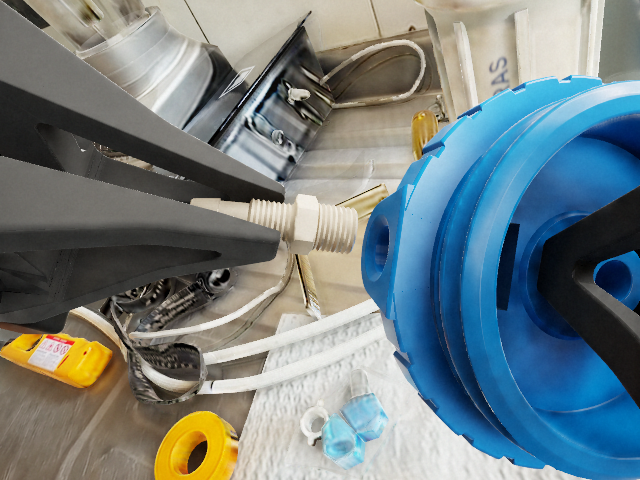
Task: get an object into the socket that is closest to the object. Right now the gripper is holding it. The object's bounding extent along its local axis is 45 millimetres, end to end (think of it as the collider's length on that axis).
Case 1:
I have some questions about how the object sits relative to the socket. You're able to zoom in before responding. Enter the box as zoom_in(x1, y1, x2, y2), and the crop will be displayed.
zoom_in(210, 70, 480, 340)
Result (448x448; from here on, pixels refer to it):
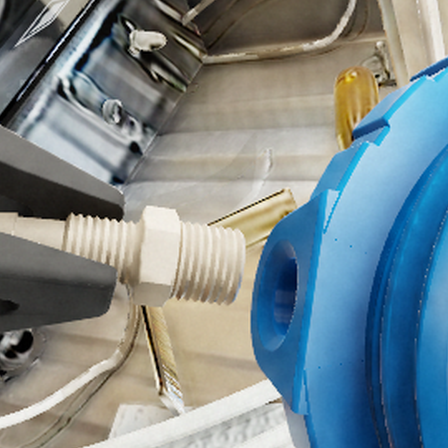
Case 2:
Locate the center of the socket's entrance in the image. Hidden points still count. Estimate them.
(276, 295)
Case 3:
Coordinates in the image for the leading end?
(235, 267)
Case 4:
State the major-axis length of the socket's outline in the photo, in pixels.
101 px
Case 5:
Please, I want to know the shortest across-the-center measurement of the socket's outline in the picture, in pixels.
33 px
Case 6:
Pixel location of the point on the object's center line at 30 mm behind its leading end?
(58, 243)
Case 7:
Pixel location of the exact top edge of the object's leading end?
(240, 228)
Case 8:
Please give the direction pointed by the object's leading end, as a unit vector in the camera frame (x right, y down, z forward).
[0.98, 0.13, 0.15]
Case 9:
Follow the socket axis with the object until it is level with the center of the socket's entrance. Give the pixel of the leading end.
(275, 273)
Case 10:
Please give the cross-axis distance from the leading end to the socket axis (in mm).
4.1 mm
